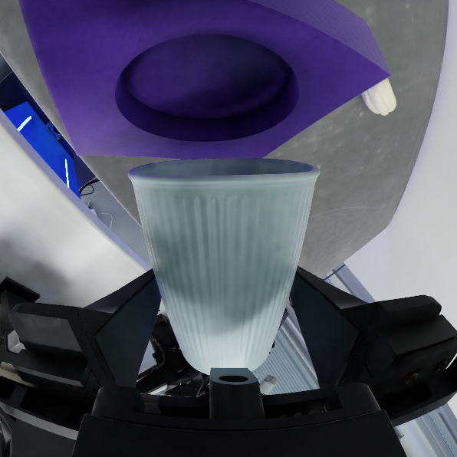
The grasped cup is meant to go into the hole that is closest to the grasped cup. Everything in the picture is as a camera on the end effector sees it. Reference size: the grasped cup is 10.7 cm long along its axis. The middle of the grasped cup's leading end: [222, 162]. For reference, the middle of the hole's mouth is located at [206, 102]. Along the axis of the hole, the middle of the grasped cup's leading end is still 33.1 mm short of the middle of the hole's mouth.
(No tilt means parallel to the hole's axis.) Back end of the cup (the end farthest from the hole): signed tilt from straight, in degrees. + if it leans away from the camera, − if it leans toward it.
25.9°
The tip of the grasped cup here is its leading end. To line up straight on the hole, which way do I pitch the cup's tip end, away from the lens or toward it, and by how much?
Away from the lens, 25.9°
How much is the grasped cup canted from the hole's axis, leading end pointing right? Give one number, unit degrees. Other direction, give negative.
-0.6
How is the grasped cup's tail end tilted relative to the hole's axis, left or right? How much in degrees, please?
0.6° right
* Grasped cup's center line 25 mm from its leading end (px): [223, 216]
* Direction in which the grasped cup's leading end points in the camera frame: [-0.02, -0.92, -0.39]
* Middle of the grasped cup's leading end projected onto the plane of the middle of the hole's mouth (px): [221, 101]
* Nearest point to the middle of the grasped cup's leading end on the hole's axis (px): [206, 163]
